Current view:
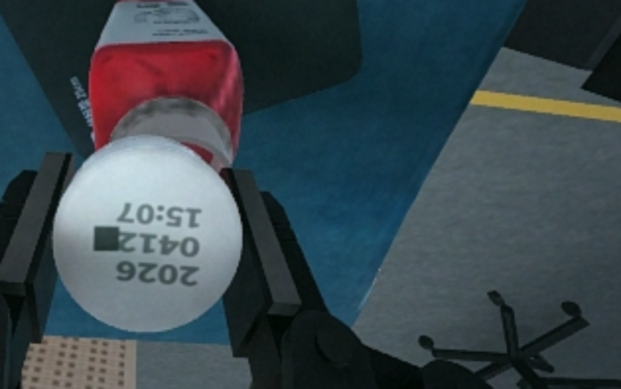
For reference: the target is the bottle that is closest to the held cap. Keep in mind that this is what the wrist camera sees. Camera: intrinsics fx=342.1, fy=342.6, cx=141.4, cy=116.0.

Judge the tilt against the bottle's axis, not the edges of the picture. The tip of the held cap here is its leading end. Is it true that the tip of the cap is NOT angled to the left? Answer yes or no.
no

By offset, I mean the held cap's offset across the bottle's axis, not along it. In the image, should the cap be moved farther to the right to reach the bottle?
Yes

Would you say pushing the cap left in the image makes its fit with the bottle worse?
Yes

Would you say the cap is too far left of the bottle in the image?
Yes

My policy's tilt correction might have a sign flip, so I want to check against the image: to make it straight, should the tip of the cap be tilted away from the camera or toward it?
The tip should be tilted toward the camera.

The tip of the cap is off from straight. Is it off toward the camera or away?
away
